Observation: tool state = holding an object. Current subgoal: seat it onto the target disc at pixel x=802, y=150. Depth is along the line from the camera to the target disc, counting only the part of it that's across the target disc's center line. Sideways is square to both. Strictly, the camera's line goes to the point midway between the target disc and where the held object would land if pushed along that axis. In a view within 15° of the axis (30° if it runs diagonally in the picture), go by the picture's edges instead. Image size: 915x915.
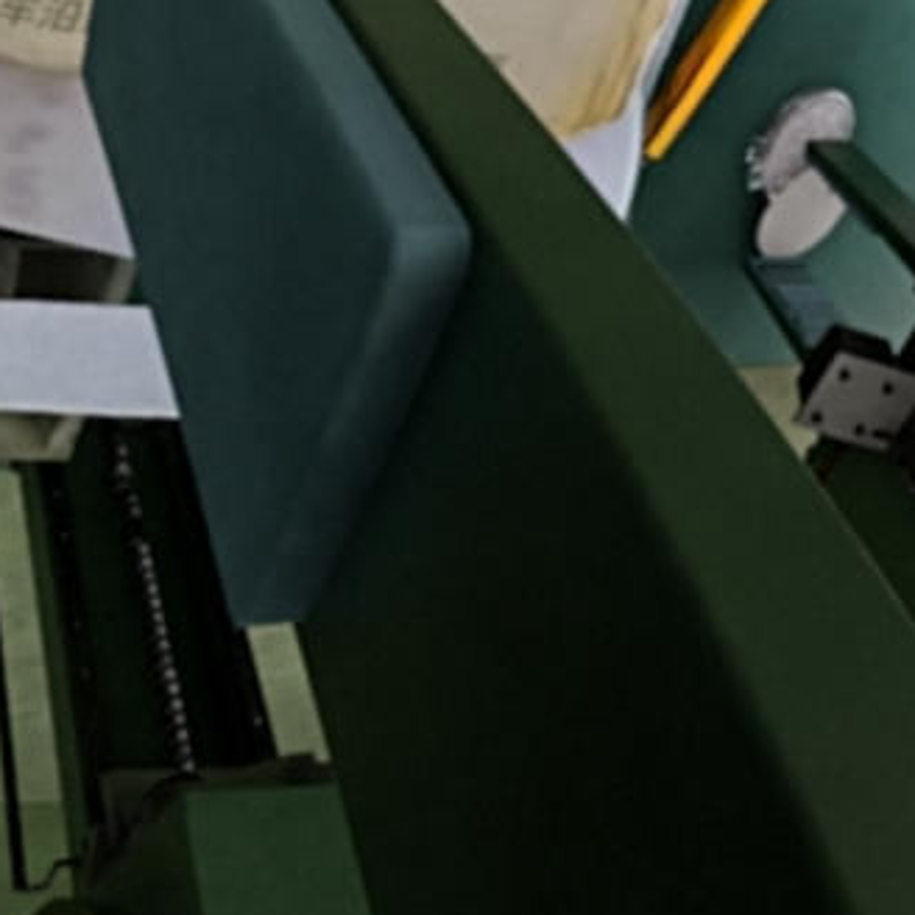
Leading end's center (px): (801, 206)
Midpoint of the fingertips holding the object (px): (798, 206)
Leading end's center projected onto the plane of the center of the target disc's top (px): (797, 202)

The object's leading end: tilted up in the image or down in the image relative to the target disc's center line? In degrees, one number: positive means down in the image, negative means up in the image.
-0.8

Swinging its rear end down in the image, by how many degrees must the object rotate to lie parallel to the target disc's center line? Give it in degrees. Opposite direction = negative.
-0.8

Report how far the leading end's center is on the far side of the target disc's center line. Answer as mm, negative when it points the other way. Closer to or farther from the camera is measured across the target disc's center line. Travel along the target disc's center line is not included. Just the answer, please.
20.7

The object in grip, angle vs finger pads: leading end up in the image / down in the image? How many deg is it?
Can't tell exactly from this view: probably between 59.0° up and 27.0° down. I'd look again from closer, or from another side.
